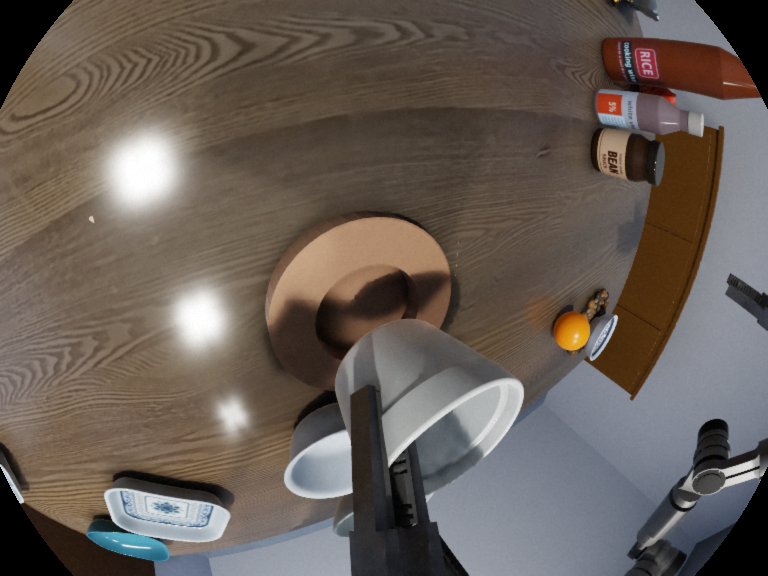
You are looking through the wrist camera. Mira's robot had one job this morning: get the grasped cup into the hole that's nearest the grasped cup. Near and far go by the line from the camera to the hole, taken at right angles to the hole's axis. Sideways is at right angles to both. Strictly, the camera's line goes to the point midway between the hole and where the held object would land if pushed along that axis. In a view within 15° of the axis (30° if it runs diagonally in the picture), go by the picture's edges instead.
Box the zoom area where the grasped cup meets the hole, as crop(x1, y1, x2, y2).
crop(230, 200, 560, 530)
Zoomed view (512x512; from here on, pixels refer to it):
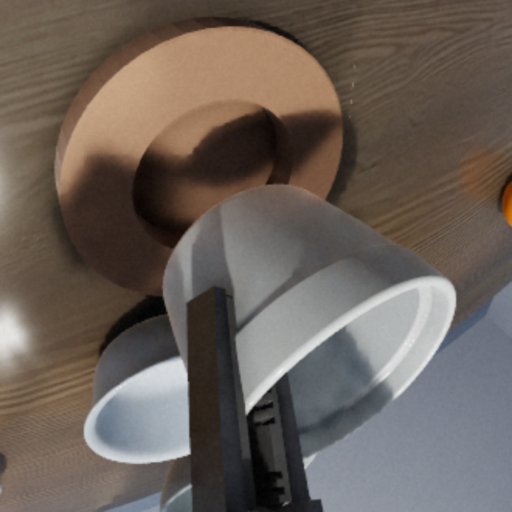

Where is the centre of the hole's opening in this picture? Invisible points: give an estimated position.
x=218, y=182

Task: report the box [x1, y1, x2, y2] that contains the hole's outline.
[132, 100, 292, 251]

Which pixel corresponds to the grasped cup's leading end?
x=248, y=261

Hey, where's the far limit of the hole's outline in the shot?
x=253, y=230

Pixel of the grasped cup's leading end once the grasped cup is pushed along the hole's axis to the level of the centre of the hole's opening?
x=206, y=204

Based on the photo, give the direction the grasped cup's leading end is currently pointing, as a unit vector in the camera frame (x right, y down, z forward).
[-0.46, -0.41, 0.79]

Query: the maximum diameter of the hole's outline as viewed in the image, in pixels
175

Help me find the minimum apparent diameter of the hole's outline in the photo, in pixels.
135

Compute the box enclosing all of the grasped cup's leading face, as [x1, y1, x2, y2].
[162, 182, 323, 326]

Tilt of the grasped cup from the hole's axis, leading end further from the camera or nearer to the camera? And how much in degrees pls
0.2° further

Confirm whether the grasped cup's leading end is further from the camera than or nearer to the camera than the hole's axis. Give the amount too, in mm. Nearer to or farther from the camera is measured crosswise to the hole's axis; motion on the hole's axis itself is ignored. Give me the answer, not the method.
6 mm further
